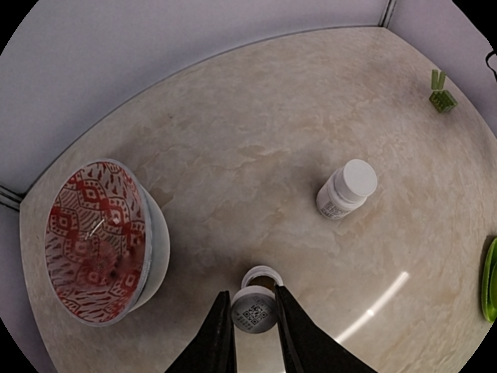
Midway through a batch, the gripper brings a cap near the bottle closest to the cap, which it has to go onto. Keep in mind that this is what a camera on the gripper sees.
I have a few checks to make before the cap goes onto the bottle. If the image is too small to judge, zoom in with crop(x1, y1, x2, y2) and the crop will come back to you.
crop(180, 250, 280, 350)
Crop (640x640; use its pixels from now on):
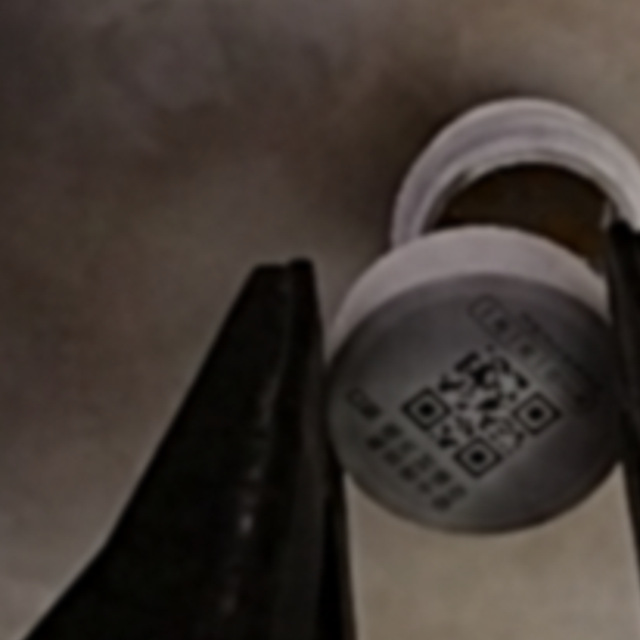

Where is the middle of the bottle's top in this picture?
(530, 259)

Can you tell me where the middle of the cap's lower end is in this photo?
(478, 360)

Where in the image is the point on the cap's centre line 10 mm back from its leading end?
(481, 405)

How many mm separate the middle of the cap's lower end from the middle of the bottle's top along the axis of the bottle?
Unclear from nearly end-on: about 7 to 20 mm. A side view would help.

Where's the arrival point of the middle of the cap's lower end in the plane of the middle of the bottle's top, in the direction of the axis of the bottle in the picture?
(480, 338)

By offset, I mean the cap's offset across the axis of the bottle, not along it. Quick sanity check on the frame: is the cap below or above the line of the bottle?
Below

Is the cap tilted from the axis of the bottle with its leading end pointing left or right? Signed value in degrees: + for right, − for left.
-2

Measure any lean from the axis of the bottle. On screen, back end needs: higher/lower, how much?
Higher, 9°

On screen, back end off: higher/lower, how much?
Lower, 9°

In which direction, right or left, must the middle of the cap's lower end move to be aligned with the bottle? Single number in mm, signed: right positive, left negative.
4.8

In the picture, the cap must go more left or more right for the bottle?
More right
